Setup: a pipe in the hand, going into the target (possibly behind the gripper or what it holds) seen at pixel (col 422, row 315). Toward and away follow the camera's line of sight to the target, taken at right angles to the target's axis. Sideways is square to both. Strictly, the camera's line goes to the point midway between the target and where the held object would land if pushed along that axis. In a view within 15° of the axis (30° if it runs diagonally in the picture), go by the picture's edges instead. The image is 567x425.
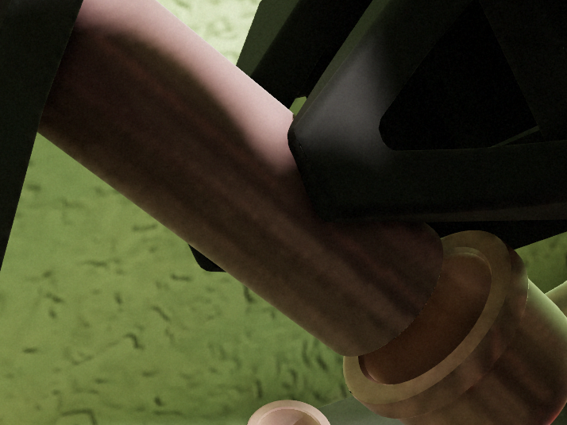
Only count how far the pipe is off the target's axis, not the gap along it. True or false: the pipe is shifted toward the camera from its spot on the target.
True
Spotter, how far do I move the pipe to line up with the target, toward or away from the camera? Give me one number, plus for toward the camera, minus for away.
-1 mm
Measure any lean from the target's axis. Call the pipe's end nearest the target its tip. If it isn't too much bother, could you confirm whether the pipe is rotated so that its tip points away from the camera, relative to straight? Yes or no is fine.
Yes
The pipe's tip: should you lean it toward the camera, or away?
toward
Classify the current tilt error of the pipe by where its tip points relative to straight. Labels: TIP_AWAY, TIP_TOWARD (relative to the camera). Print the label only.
TIP_AWAY
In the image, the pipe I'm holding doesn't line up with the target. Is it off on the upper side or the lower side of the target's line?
lower
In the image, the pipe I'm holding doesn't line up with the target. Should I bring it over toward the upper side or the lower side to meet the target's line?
upper
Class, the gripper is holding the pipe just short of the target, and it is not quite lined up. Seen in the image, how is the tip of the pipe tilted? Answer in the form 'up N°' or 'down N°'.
up 3°
